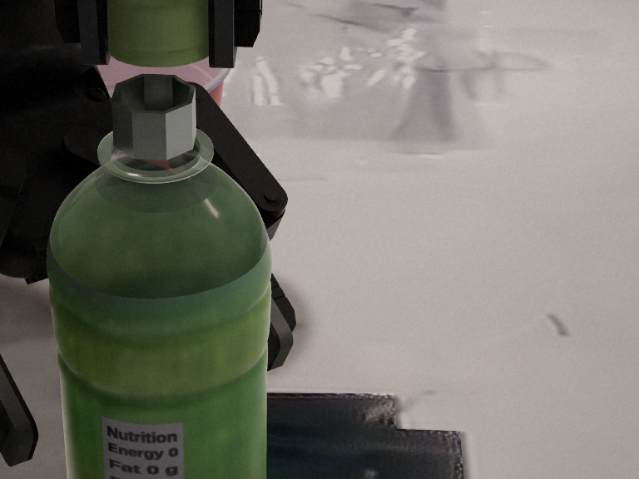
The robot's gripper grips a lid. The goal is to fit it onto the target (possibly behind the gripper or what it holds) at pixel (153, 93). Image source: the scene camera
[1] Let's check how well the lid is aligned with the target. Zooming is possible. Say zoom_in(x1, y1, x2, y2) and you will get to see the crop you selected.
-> zoom_in(40, 0, 240, 200)
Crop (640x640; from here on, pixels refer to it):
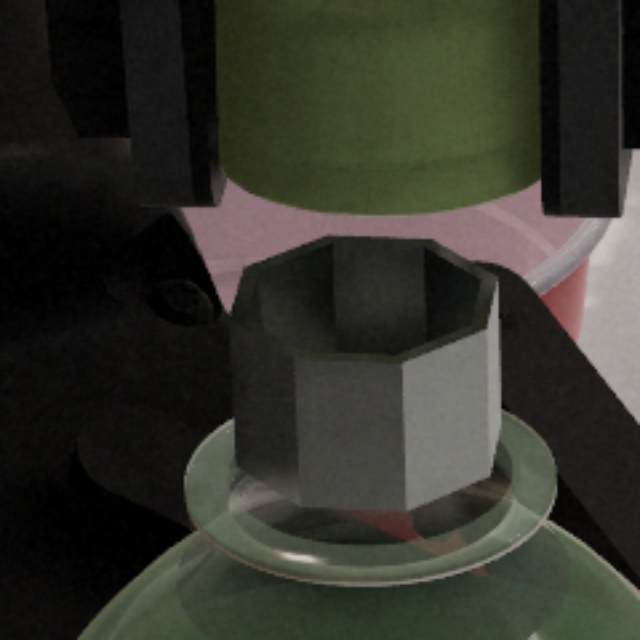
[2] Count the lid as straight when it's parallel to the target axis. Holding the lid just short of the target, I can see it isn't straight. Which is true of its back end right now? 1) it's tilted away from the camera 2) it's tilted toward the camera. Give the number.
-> 1
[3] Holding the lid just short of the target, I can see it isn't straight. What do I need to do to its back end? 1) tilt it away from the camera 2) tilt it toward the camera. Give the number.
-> 2
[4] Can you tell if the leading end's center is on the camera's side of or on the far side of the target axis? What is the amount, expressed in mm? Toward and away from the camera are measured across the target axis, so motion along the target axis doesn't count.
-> 5.8 mm to the far side
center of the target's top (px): [364, 297]
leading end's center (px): [387, 153]
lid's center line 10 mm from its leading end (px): [384, 44]
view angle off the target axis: 61 degrees
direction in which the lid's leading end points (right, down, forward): [-0.02, 0.89, 0.46]
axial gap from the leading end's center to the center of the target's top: 10.9 mm
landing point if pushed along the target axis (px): [391, 264]
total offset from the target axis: 6.3 mm
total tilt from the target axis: 6 degrees
